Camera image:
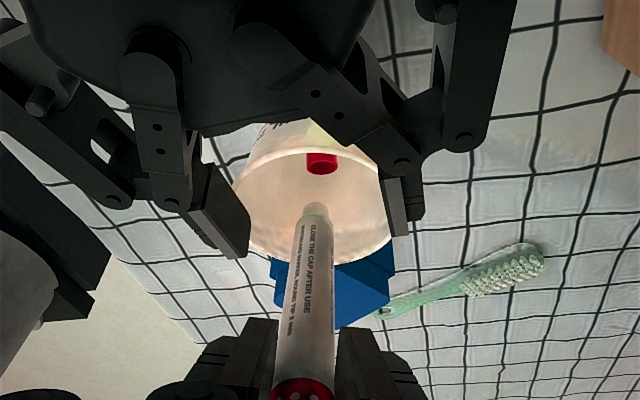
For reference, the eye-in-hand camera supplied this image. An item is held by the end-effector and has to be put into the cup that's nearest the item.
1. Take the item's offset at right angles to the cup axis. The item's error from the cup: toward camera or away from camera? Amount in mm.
Toward camera, 4.7 mm.

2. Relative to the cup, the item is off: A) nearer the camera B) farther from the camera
A

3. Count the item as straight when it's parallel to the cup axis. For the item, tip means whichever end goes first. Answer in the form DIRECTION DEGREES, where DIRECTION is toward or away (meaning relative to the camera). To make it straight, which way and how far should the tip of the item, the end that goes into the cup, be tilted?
toward 20

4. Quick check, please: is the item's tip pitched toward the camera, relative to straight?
No
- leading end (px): (315, 213)
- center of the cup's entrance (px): (315, 215)
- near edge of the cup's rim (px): (318, 152)
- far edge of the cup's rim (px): (312, 263)
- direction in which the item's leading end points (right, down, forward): [0.03, -0.43, 0.90]
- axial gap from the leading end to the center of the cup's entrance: 0.31 cm
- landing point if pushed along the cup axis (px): (316, 207)
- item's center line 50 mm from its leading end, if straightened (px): (309, 321)
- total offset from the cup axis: 0.47 cm
